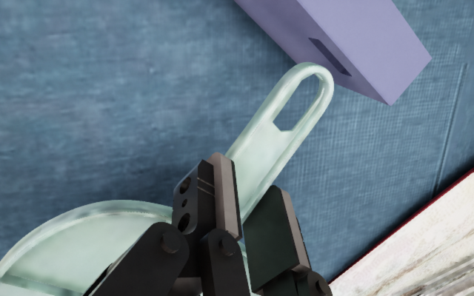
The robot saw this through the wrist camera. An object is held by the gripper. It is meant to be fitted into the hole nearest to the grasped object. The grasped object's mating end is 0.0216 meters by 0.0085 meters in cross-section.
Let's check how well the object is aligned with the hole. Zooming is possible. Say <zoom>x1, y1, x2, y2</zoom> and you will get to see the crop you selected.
<zoom>190, 0, 430, 240</zoom>
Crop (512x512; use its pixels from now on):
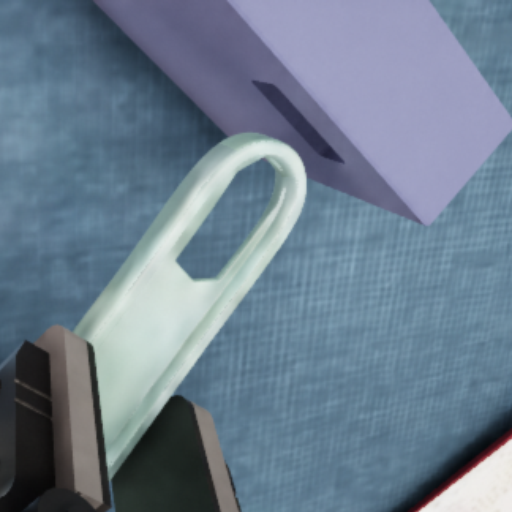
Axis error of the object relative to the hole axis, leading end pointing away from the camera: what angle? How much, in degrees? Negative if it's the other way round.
-3
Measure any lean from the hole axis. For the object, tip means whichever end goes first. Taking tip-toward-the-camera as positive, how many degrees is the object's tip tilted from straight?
3 degrees
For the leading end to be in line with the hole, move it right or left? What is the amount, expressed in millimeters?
left, 0.2 mm
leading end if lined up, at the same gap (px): (282, 143)
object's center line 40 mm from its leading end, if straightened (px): (140, 316)
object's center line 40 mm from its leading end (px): (152, 324)
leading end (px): (282, 143)
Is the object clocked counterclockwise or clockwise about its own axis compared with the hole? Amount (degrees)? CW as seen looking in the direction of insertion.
0°
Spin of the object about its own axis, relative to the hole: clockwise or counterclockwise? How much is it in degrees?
0°
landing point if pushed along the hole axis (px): (299, 123)
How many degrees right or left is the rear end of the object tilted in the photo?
4° right.
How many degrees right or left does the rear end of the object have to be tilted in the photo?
4° left.
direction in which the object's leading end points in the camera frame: [0.57, -0.81, -0.15]
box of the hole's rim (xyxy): [248, 78, 348, 166]
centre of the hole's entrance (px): (298, 122)
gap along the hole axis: 4.6 mm
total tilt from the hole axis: 5°
